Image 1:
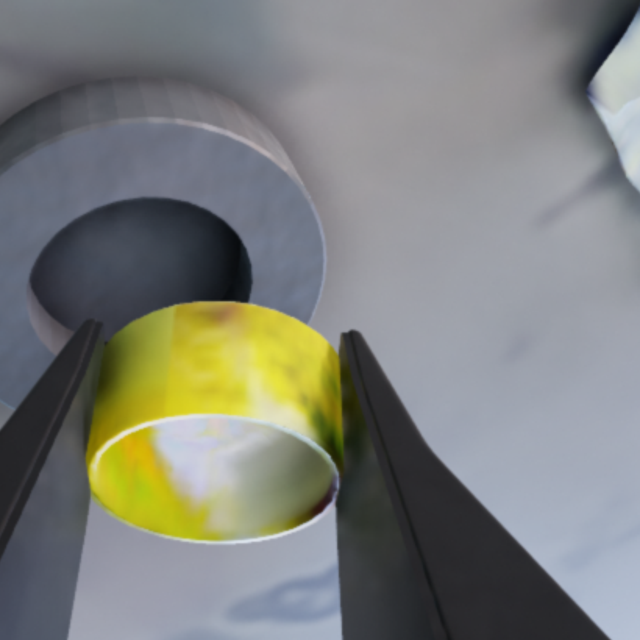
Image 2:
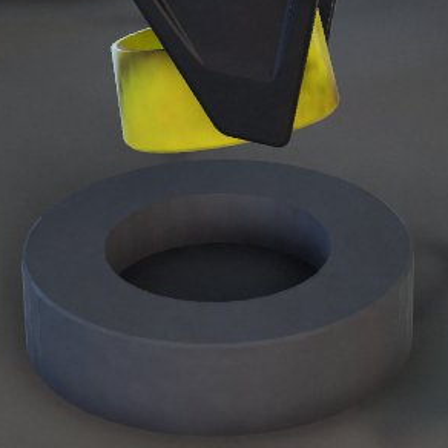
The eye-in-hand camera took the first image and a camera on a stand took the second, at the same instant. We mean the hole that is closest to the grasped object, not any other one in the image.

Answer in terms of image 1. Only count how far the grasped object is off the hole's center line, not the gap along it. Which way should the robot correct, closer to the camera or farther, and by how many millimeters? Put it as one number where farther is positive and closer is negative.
+3 mm
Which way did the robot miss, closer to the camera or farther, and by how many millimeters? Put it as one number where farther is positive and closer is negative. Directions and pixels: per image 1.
-3 mm
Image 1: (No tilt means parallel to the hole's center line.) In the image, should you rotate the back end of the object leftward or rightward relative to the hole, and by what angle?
Rightward, 15°
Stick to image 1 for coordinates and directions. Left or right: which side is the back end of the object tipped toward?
Left
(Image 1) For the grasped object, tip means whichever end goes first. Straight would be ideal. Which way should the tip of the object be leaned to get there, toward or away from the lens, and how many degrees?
Away from the lens, 9°
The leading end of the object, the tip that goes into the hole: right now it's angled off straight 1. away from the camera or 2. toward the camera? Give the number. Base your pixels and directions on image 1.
2
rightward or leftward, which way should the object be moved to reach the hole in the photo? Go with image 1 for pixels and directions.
leftward
